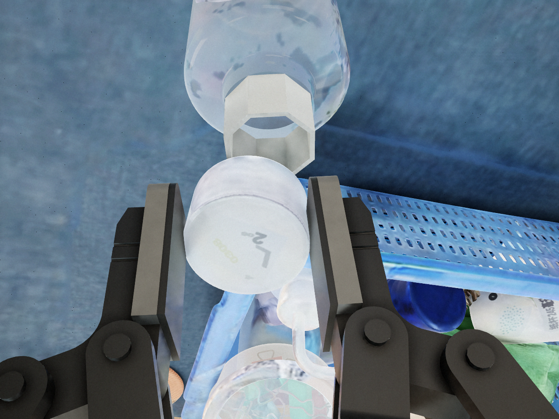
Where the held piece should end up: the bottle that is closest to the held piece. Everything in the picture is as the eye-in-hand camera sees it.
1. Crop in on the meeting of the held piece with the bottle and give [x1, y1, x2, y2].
[100, 60, 350, 310]
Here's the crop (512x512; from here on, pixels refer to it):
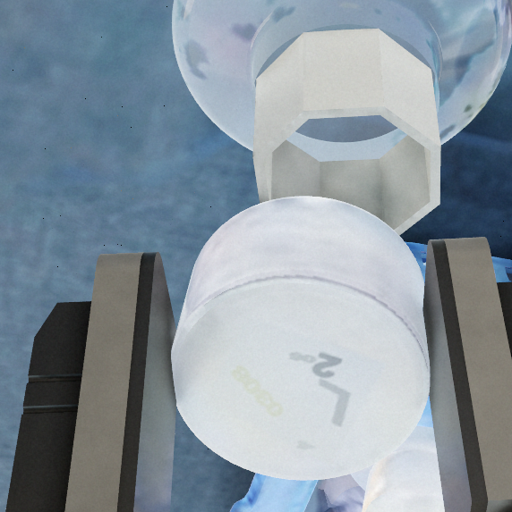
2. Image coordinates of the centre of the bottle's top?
(347, 182)
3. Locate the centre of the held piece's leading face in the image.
(308, 294)
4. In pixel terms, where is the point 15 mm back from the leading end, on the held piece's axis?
(302, 358)
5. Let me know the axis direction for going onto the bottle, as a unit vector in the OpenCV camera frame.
[-0.04, -0.74, 0.67]
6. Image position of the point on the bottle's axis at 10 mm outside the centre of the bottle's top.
(349, 231)
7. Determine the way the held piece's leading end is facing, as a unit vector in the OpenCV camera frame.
[0.01, -0.56, 0.83]
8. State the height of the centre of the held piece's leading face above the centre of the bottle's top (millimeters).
10.1
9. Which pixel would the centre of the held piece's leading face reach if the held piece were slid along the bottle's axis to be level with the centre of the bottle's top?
(308, 244)
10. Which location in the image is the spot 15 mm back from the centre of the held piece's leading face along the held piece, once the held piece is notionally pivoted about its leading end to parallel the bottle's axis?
(309, 377)
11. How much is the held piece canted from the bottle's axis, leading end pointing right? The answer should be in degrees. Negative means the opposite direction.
+3
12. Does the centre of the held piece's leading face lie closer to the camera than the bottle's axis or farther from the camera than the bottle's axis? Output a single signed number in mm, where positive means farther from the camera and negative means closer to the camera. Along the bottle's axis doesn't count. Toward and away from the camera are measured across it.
+12.1
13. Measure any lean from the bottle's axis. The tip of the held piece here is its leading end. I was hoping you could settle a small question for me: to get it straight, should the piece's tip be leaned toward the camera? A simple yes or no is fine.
Yes
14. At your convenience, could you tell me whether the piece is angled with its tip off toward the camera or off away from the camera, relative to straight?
Away
